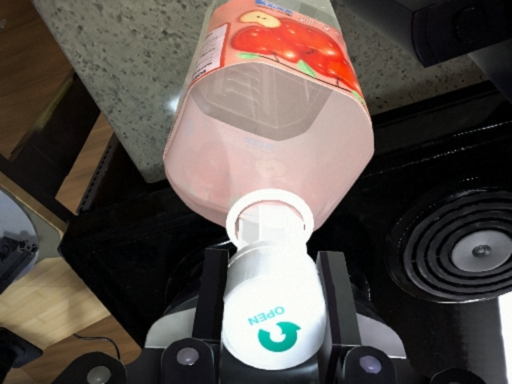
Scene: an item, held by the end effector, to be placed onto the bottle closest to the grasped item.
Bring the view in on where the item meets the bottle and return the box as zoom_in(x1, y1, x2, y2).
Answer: zoom_in(150, 170, 360, 380)
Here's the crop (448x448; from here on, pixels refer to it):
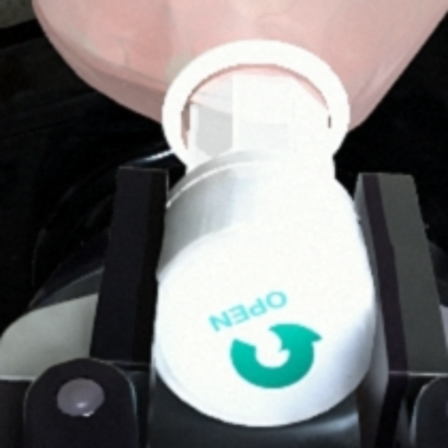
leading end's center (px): [258, 245]
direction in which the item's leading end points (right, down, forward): [-0.01, -0.33, 0.94]
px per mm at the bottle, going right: 6.3
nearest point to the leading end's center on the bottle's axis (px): [260, 270]
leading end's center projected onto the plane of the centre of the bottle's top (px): [257, 178]
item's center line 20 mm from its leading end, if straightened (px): [260, 361]
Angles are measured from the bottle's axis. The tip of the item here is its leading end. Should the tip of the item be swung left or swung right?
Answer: It should be swung right.
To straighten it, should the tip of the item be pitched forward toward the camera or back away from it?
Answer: The tip should be pitched forward toward the camera.
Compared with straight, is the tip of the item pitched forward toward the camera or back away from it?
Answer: The tip is pitched back away from the camera.
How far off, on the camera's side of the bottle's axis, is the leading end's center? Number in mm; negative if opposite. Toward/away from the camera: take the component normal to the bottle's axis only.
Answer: 5.4
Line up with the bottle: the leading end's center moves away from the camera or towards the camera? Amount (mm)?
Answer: away, 5.4 mm
